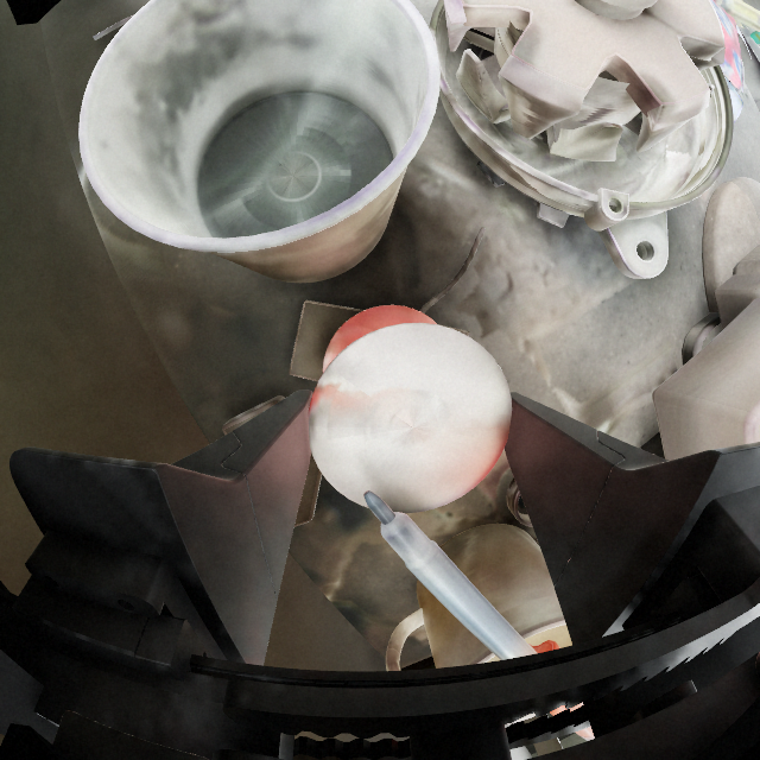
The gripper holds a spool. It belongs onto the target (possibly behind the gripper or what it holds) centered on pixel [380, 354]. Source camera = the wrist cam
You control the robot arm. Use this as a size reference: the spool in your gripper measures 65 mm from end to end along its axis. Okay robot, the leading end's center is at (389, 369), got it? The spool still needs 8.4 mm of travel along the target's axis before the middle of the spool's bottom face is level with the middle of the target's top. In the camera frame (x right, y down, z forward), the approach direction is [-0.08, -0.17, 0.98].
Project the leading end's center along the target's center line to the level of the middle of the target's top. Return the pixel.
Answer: (387, 367)

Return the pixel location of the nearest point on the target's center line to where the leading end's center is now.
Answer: (381, 356)

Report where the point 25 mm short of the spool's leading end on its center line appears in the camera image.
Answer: (394, 386)

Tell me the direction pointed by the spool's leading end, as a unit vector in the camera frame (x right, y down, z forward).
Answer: [-0.06, -0.26, 0.96]

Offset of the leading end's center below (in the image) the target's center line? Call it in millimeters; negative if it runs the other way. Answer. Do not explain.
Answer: 5.9

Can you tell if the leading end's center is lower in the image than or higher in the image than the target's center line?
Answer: lower

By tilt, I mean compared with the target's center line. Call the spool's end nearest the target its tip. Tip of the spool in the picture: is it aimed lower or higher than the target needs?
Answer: higher

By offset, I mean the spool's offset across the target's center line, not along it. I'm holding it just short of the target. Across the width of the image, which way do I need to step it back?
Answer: To the left.

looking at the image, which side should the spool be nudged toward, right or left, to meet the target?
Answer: left

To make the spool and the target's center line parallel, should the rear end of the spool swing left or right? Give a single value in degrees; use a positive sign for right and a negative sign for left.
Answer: 1
